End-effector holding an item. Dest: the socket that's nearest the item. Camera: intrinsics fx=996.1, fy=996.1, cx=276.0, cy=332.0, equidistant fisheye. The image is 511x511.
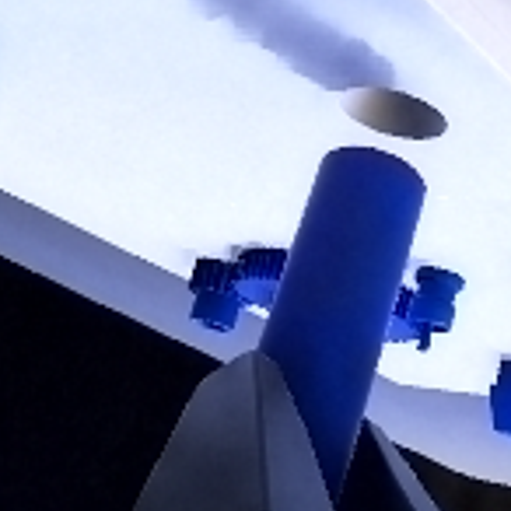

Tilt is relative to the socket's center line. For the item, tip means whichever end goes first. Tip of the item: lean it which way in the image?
Left
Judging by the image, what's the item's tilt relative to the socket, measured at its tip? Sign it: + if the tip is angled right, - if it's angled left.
2°
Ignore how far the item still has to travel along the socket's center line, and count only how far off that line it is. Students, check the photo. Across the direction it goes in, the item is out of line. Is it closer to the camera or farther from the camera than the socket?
Closer
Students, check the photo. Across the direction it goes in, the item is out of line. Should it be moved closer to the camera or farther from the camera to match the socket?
Farther
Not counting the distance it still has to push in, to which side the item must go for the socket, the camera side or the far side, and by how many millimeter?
To the far side, 5.6 mm.
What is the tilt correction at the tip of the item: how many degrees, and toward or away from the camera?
11° toward the camera
